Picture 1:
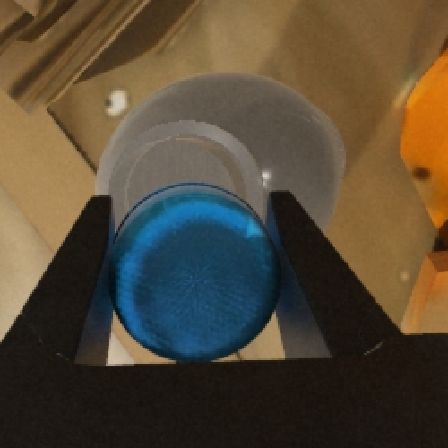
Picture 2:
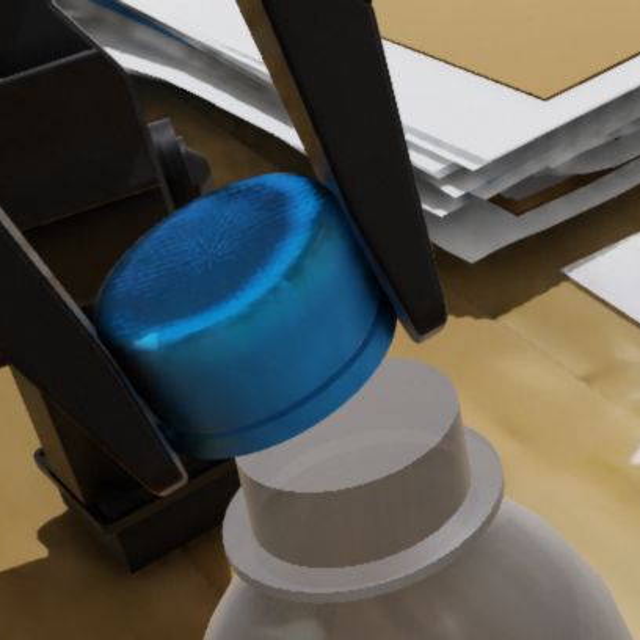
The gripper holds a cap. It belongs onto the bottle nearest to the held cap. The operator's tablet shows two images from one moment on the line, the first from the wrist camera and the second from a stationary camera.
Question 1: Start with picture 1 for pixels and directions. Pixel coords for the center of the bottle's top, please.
(172, 202)
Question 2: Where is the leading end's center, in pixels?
(191, 262)
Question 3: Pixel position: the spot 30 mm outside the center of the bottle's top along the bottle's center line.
(138, 228)
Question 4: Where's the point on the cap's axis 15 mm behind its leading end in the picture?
(196, 278)
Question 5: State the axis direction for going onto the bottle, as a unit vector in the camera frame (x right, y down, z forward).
[0.18, -0.09, 0.98]
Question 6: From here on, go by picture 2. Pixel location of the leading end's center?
(271, 361)
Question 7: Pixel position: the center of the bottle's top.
(344, 421)
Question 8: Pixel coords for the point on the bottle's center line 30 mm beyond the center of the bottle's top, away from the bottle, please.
(278, 185)
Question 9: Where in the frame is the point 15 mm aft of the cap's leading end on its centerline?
(212, 264)
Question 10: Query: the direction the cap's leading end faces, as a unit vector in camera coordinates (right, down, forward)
[0.45, 0.68, 0.58]
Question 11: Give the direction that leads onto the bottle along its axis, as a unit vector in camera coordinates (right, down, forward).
[0.26, 0.78, 0.57]
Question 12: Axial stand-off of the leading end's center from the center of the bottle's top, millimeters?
4 mm
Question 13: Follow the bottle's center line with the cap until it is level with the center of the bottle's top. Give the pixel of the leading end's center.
(280, 390)
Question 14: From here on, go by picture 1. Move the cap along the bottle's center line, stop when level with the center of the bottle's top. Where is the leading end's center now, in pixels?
(195, 257)
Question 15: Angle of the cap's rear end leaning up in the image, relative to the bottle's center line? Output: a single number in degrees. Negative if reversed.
1
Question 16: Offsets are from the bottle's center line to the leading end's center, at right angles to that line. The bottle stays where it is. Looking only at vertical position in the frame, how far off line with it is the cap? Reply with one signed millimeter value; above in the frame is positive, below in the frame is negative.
-11 mm
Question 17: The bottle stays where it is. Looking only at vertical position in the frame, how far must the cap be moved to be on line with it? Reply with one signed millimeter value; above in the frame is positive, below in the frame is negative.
+11 mm
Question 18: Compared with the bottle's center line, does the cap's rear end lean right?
Yes
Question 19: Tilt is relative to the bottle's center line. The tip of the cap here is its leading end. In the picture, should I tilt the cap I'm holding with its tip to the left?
No
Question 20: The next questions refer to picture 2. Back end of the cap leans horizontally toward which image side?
Left
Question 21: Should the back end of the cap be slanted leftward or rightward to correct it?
It should be slanted rightward.
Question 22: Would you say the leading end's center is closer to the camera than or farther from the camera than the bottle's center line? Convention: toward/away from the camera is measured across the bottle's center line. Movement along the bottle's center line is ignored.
Farther
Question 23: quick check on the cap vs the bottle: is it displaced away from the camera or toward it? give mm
away from the camera, 10 mm
